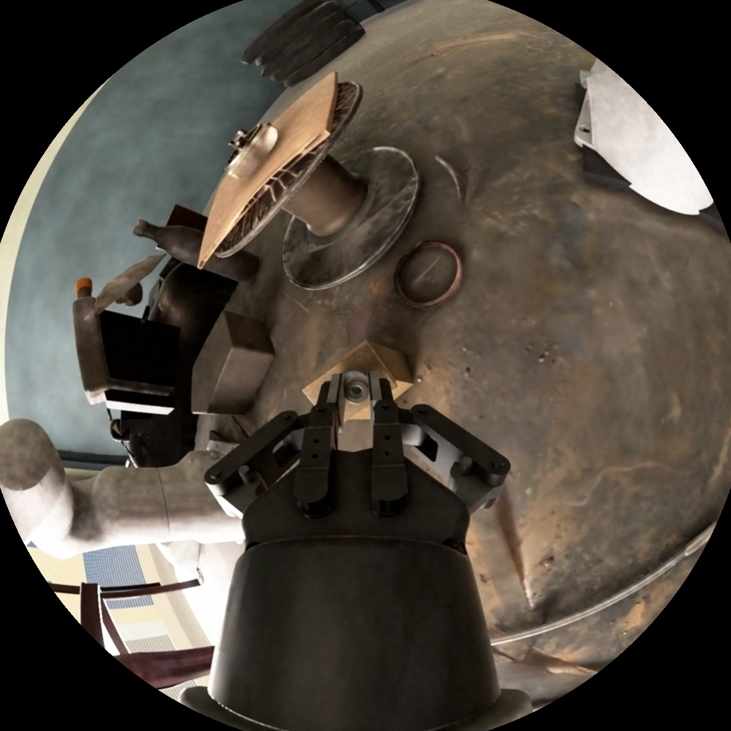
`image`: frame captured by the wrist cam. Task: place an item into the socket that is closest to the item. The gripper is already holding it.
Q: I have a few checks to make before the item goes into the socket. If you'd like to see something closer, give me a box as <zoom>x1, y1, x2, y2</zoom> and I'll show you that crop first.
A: <zoom>310, 330, 410, 430</zoom>
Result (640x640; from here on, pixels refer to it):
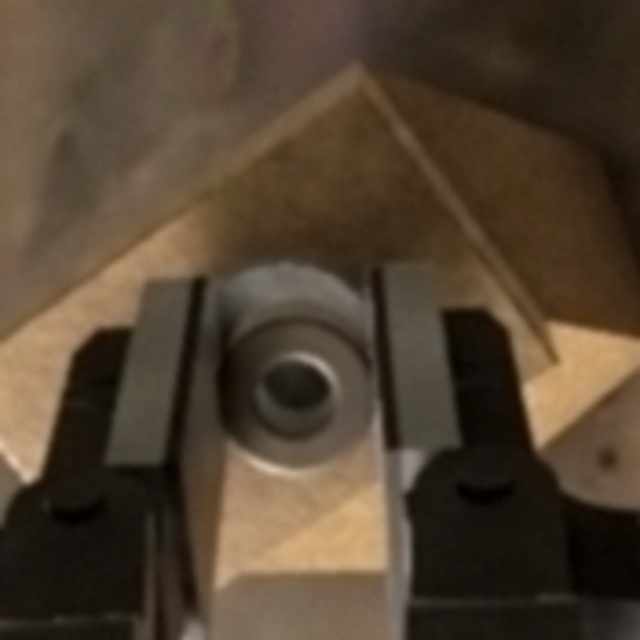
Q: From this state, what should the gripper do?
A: Swing the item's back end 7° away from the camera, pivoting on its leading end. Then slide it straight in.
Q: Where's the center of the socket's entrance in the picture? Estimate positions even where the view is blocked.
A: (285, 358)
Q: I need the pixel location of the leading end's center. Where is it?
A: (298, 375)
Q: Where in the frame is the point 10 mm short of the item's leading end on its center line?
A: (295, 396)
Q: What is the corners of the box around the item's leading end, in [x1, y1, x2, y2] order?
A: [220, 298, 376, 450]
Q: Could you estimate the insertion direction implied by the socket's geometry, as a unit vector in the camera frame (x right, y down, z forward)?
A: [0.00, -0.26, 0.96]
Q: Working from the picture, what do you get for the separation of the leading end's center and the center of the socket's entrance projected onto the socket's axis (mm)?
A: 4
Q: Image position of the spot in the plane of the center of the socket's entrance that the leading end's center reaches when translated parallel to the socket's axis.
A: (299, 361)
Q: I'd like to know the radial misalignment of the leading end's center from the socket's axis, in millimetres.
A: 2
